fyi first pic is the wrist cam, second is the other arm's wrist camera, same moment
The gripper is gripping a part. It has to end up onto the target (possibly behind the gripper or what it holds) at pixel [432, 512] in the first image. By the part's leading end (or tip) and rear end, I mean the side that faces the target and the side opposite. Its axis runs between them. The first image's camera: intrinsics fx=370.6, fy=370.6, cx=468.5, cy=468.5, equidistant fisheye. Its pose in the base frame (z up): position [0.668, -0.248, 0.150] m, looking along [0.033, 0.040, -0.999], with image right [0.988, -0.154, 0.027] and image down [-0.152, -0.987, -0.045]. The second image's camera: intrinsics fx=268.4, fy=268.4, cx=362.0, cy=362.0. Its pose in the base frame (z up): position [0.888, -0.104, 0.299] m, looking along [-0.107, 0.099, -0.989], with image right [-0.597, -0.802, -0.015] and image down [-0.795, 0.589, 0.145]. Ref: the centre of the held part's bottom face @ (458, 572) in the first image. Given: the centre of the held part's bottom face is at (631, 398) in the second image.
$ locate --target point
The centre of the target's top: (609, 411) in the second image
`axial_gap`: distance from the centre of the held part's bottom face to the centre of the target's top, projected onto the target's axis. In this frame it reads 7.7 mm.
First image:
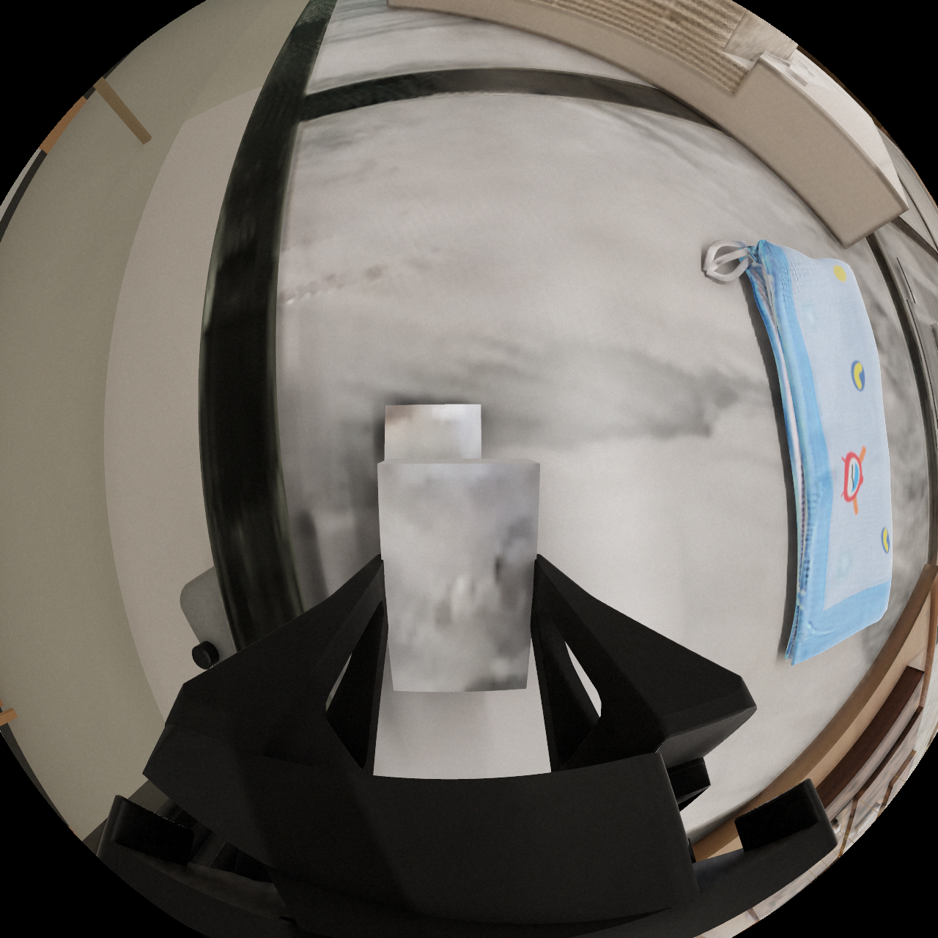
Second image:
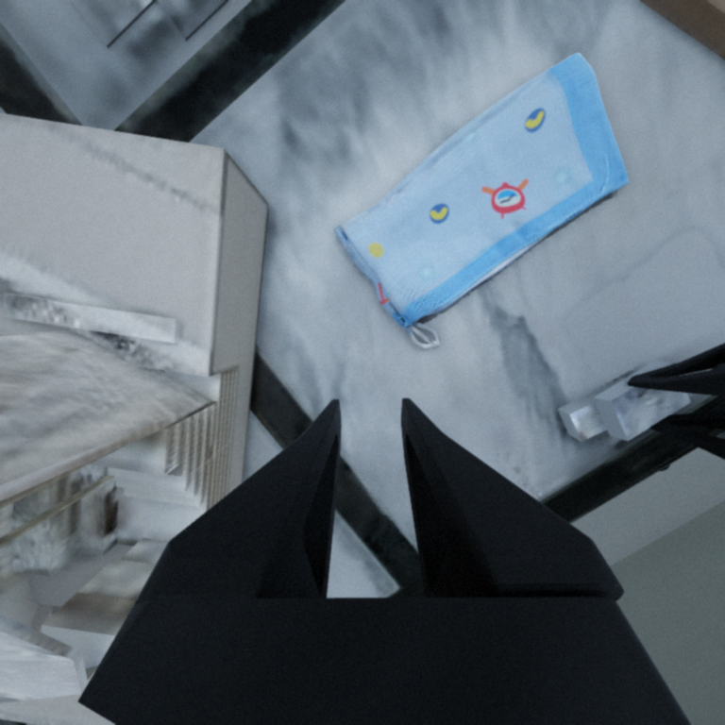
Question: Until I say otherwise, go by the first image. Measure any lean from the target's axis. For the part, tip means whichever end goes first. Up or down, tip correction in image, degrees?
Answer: Down 9°
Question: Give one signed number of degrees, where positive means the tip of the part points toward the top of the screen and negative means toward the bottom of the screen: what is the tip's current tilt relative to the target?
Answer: 9
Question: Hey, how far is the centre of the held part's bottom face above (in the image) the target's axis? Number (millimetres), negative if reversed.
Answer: -20
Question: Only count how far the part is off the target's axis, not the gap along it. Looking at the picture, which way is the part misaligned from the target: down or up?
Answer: Down
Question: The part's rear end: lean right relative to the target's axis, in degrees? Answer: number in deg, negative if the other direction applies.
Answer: 1
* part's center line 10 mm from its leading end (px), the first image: (458, 583)
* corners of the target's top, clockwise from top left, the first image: (384, 404), (482, 403), (482, 616), (386, 615)
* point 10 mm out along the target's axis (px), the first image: (430, 514)
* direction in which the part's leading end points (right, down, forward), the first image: [-0.04, -0.11, 0.99]
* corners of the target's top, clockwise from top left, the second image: (569, 414), (639, 380), (651, 409), (581, 442)
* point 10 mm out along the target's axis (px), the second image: (618, 415)
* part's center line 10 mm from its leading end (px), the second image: (643, 400)
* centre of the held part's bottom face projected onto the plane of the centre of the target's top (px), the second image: (624, 396)
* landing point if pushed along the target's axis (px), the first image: (458, 567)
